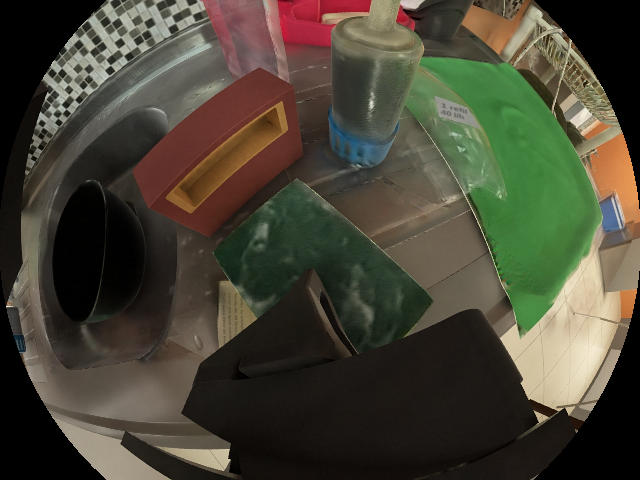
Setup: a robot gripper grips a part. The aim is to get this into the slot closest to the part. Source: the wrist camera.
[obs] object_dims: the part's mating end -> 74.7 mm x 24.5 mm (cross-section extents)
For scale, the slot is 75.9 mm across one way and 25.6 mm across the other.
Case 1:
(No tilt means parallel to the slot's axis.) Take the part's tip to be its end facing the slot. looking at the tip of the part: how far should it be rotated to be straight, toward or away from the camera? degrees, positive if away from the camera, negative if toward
-13°
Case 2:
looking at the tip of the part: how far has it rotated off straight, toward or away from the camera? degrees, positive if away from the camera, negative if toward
+13°
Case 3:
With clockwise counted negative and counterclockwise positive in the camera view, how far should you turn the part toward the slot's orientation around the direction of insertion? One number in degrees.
+2°
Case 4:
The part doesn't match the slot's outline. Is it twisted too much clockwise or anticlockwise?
clockwise
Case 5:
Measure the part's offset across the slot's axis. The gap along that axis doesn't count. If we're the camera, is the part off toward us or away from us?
away from us
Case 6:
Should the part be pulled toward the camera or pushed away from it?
pulled
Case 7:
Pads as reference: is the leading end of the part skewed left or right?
left
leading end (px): (259, 220)
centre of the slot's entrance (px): (230, 157)
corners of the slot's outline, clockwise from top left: (172, 192), (275, 106), (282, 132), (194, 207)
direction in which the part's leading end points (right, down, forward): [-0.67, -0.65, 0.36]
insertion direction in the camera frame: [-0.69, -0.71, 0.15]
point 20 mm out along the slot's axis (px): (249, 177)
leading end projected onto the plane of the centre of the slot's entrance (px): (235, 193)
